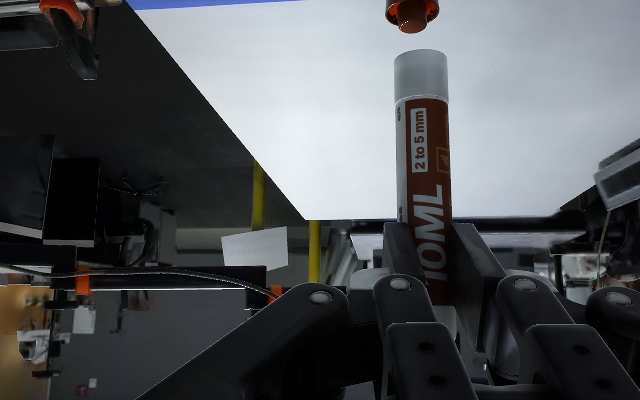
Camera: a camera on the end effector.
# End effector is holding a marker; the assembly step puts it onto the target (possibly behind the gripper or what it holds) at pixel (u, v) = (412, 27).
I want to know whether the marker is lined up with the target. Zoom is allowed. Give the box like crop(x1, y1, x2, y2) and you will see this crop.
crop(340, 0, 550, 210)
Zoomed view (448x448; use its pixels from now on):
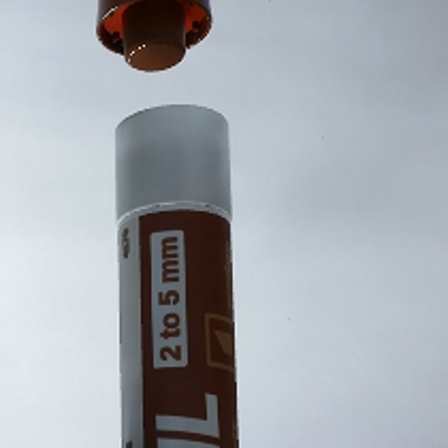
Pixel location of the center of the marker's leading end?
(171, 129)
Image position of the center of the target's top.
(154, 58)
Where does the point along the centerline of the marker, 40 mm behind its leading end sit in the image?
(177, 374)
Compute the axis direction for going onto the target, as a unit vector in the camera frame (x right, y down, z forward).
[0.00, -0.98, 0.21]
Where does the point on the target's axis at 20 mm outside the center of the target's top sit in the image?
(159, 171)
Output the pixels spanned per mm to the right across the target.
6.2
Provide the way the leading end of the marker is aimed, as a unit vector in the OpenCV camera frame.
[0.01, -0.98, 0.19]
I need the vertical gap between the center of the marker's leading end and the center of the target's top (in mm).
15 mm
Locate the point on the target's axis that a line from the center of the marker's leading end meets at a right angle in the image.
(158, 140)
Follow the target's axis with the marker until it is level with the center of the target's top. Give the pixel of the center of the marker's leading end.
(167, 46)
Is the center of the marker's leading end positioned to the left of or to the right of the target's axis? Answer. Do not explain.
right
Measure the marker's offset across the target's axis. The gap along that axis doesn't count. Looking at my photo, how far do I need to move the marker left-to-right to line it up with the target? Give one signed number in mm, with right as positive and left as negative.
-2 mm
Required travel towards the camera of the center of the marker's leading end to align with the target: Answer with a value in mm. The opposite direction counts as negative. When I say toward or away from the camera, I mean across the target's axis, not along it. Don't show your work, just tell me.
-4
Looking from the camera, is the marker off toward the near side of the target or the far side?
Near side
